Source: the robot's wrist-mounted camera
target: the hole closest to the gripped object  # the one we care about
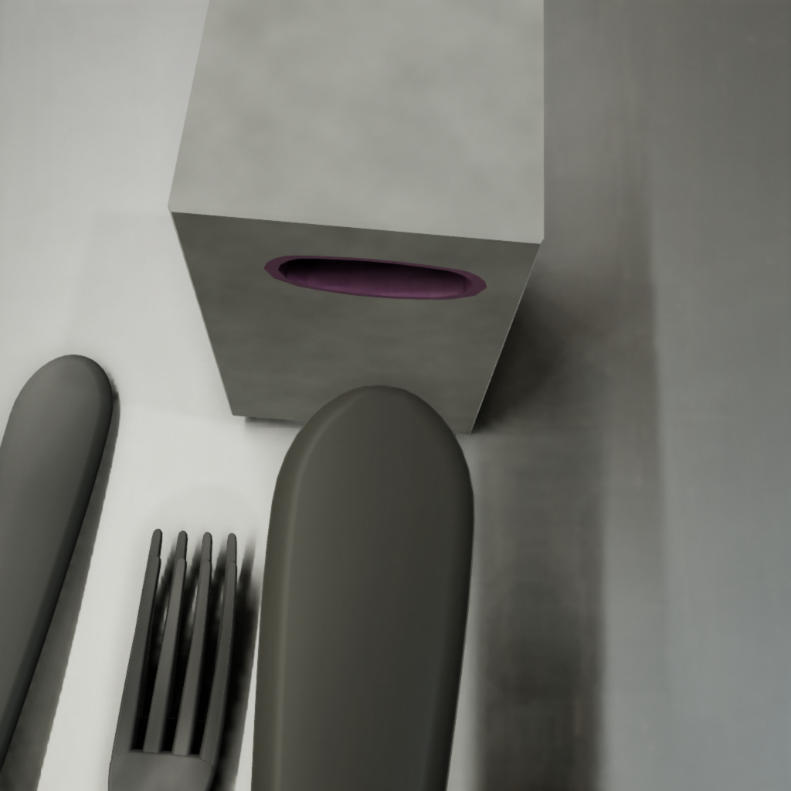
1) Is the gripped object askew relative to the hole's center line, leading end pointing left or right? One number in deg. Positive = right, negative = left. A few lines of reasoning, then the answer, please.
Leading end at [385, 386]
30 mm back along its center line: [354, 687]
If it were straight, that would be at [362, 687]
The difference has a component of 8.0 px left
At about 11.0 px/mm, that's 8.0 / 11.0 = 0.7 mm
Its rear end leans asin(0.7 / 30) = 1° that way, so its leading end points right
=> +1

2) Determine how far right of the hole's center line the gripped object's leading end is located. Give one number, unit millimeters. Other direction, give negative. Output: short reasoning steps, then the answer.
Leading end at [385, 386], hole at [375, 279]
Gap along the axis ≈ 14.4 mm
Pushed straight in, it lands at [394, 268]
Its miss has a component of 18.4 px right
Scale that way ≈ 8.91 px/mm
Offset = 18.4 / 8.91 = 2.1 mm
=> +2.1

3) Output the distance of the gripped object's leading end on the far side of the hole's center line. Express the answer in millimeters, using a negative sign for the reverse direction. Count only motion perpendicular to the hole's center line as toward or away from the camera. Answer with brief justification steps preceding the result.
Leading end at [385, 386], hole at [375, 279]
Gap along the axis ≈ 14.4 mm
Pushed straight in, it lands at [394, 268]
Its miss has a component of 12.0 px closer to the camera
Scale that way ≈ 4.67 px/mm
Offset = 12.0 / 4.67 = 2.6 mm
=> -2.6
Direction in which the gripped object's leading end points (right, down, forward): [0.09, -0.92, 0.39]
